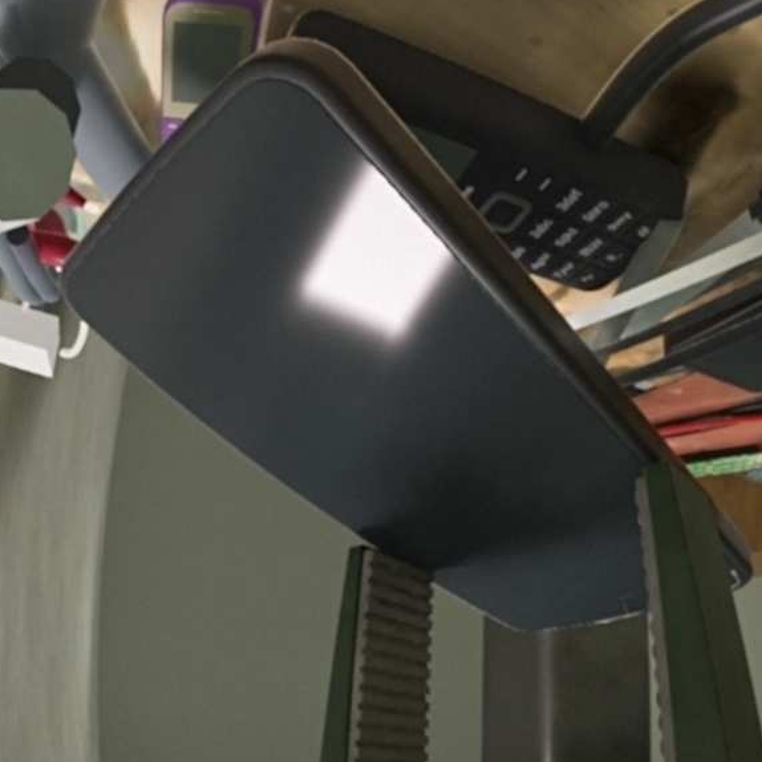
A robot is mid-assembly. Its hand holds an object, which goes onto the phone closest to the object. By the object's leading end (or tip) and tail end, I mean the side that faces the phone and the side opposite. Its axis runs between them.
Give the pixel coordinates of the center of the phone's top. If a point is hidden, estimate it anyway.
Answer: (461, 198)

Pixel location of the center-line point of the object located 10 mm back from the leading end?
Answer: (453, 485)

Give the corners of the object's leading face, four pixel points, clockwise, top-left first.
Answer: (307, 5), (758, 553), (525, 609), (70, 257)

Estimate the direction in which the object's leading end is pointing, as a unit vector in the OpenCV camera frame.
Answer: [0.11, -0.62, 0.78]

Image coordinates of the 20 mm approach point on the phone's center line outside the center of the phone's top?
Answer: (458, 263)

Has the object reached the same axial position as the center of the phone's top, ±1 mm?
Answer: No

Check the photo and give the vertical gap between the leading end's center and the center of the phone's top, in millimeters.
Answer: 63.6

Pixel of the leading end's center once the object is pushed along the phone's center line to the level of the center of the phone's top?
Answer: (469, 206)

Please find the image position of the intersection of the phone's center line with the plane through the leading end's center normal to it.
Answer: (450, 441)

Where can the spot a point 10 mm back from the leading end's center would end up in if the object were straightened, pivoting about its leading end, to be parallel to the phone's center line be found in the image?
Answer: (459, 492)

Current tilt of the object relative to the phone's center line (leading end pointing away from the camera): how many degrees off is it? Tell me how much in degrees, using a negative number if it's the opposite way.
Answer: 19

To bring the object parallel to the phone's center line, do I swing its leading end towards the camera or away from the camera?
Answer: Towards

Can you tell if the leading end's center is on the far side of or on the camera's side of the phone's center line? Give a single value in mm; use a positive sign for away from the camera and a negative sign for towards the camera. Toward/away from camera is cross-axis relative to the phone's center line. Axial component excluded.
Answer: 3.2

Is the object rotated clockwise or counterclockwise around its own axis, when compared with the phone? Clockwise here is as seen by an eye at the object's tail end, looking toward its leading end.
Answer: Clockwise

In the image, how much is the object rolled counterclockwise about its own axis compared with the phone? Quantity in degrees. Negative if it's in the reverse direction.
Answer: -22

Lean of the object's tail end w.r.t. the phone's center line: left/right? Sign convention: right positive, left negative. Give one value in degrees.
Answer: -7

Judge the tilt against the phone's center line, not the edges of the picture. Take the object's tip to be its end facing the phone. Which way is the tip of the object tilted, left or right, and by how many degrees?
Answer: Right, 7 degrees

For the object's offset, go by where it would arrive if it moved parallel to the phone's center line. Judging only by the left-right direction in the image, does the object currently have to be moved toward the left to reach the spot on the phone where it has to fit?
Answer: Yes

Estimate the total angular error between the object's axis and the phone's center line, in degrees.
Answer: 20
